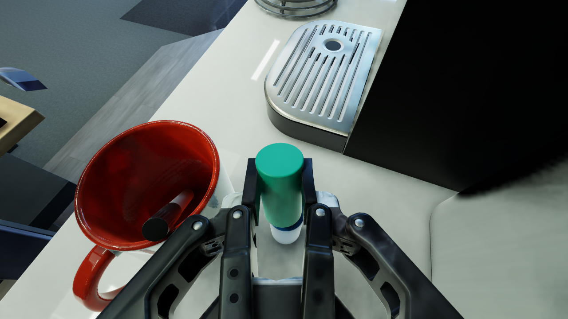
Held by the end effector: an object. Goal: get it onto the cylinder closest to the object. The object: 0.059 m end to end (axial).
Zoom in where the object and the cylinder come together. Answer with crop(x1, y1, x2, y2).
crop(240, 140, 350, 250)
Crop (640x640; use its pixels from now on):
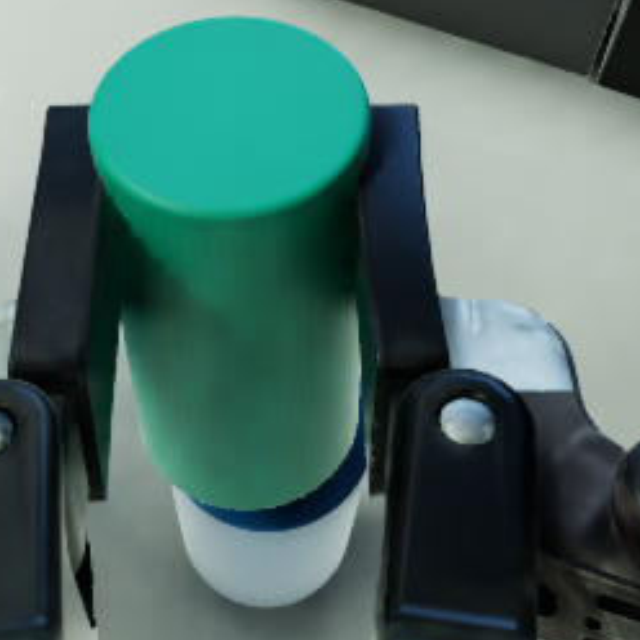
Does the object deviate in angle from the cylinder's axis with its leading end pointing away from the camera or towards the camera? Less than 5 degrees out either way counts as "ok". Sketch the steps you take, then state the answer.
If it were straight, the object would be seen about 17° from end-on
It's seen about 32° from end-on
Its tail end leans 32 - 17 = 15° away from the camera, so its leading end points towards the camera
Final answer: Towards
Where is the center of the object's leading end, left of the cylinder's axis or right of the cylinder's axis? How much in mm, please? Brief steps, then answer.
Leading end at x=248, y=412, cylinder at x=267, y=421
Gap along the axis ≈ 4.2 mm
Pushed straight on, it lands at x=249, y=421
Its miss has a component of 18.7 px left
Scale that way ≈ 7.28 px/mm
Offset = 18.7 / 7.28 = 2.6 mm
Final answer: 2.6 mm left
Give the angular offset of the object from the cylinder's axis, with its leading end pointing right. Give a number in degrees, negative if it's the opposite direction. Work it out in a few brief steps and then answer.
Leading end at x=248, y=412
50 mm back along its center line: x=232, y=164
If it were straight, that would be at x=243, y=268
The difference has a component of 9.8 px left
At about 9.49 px/mm, that's 9.8 / 9.49 = 1.0 mm
Its tail end leans asin(1.0 / 50) = 1° that way, so its leading end points right
Final answer: +1
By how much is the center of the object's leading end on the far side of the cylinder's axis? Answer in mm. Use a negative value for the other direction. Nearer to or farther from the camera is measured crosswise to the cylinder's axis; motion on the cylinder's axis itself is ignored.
0.0
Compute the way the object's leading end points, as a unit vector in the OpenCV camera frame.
[0.03, 0.69, 0.72]
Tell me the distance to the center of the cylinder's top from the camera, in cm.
19.1 cm
